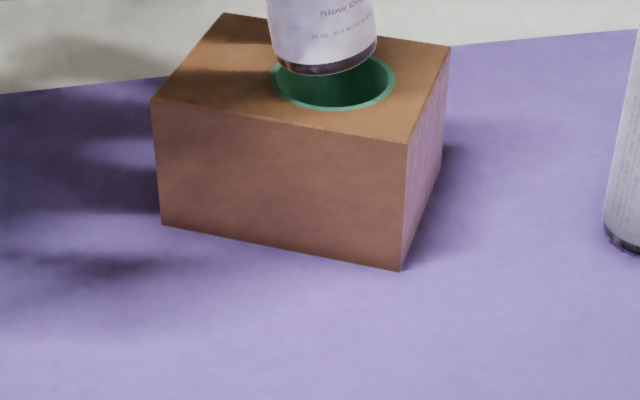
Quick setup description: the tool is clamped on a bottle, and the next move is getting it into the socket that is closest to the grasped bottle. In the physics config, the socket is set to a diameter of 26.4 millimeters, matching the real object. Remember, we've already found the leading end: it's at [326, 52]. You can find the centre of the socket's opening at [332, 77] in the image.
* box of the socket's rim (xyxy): [276, 50, 388, 107]
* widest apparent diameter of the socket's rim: 112 px
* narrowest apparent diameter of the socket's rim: 56 px
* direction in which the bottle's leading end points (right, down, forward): [0.14, 0.80, 0.59]
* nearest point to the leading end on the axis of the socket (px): [332, 46]
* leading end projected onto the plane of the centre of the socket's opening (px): [326, 84]
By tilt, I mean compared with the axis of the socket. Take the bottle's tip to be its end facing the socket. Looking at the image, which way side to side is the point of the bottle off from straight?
Right
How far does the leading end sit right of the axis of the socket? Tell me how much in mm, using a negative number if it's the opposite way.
-1.4
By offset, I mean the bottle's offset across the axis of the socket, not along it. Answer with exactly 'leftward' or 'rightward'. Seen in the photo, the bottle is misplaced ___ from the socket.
leftward
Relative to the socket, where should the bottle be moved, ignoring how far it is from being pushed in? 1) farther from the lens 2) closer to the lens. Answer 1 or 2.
1
